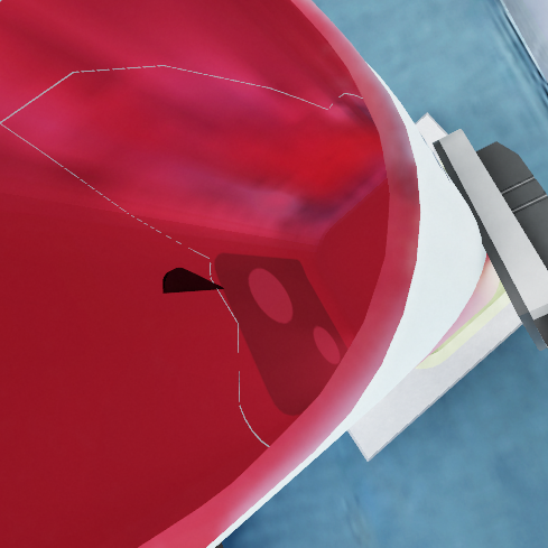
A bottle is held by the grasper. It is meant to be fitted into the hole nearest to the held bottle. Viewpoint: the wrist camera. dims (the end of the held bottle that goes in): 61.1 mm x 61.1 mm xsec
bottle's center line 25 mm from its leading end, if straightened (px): x=391, y=271
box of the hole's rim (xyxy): [319, 151, 531, 374]
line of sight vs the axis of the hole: 10°
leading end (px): x=402, y=259
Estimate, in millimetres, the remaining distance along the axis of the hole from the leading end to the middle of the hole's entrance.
Hard to tell when looking along the axis: probably 8 to 27 mm. A look from the side would settle it.
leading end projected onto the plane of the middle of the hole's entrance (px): x=407, y=255
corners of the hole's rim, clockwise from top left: x=319, y=246, x=424, y=151, x=531, y=268, x=413, y=374
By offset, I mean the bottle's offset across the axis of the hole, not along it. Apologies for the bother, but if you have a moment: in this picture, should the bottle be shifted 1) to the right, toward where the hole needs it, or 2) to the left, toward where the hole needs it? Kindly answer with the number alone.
1
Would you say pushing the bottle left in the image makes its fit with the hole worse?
Yes
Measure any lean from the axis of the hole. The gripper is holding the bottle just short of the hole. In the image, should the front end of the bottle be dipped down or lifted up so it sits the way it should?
up
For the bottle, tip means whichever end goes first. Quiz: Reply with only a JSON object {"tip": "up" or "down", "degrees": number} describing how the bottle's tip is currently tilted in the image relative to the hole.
{"tip": "down", "degrees": 10}
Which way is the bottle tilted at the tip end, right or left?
Right
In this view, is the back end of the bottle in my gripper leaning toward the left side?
Yes
